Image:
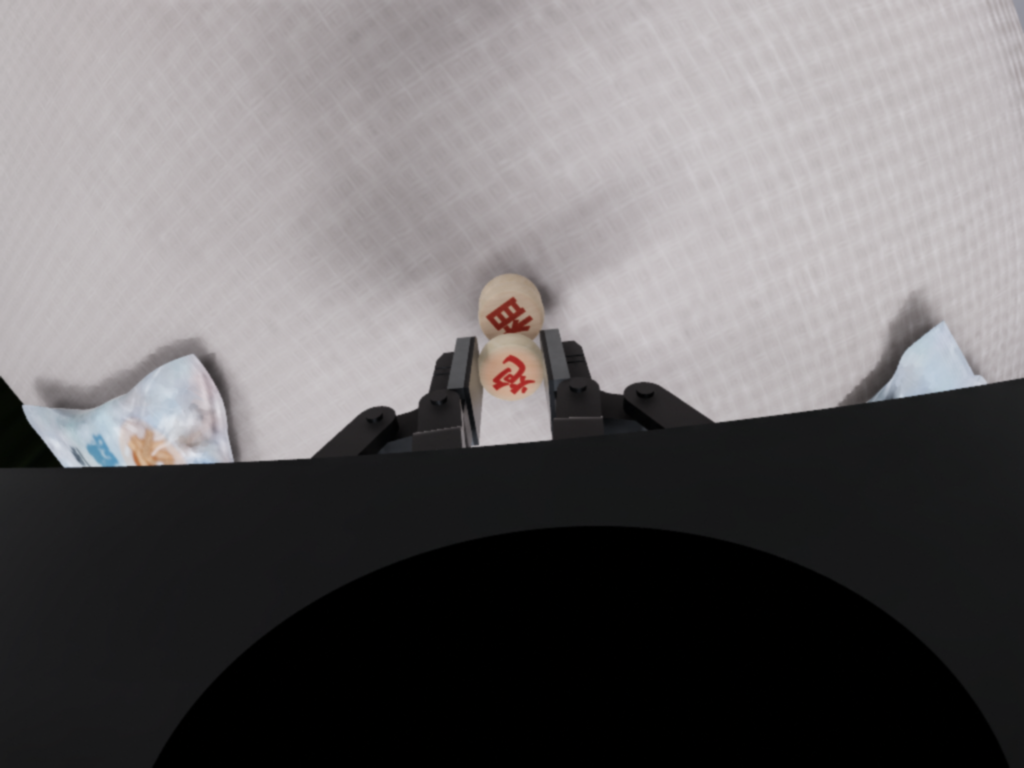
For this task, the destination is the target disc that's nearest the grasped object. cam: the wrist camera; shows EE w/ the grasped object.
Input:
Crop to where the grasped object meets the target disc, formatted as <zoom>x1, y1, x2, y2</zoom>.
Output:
<zoom>360, 230, 590, 460</zoom>
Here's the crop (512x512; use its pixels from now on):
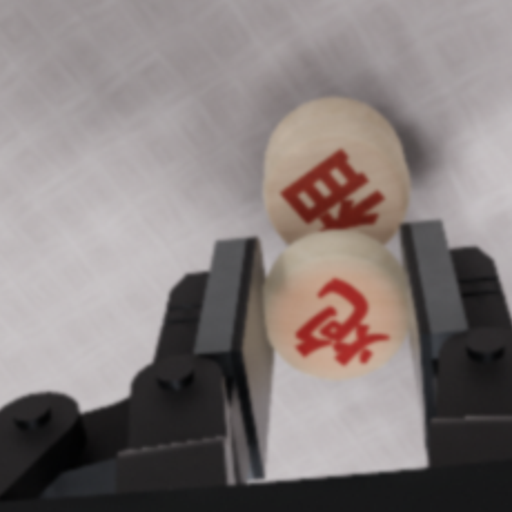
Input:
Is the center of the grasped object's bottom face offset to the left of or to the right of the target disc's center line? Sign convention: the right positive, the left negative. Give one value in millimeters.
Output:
+1.6
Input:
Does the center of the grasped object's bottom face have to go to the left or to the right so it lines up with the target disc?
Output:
left
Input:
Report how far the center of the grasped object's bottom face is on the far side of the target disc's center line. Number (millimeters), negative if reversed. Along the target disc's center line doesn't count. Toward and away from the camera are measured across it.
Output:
+14.3
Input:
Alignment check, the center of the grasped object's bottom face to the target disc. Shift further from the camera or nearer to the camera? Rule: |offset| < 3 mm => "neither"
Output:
nearer
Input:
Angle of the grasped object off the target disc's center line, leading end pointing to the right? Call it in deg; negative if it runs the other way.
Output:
-4
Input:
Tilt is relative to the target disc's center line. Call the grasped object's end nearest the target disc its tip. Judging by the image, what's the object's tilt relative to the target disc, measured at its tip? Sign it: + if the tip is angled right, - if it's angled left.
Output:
-4°
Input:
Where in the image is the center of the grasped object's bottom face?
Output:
[336, 289]
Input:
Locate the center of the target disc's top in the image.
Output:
[335, 202]
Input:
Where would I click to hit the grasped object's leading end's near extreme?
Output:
[343, 226]
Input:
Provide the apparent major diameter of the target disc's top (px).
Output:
141 px
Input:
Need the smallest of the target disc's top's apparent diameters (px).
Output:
127 px
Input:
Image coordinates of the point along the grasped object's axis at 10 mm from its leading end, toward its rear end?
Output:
[337, 320]
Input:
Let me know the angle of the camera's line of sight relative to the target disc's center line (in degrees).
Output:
25°
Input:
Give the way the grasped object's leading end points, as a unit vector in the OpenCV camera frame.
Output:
[-0.02, -0.53, 0.85]
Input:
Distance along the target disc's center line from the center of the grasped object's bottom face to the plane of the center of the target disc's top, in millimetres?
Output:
3.2 mm
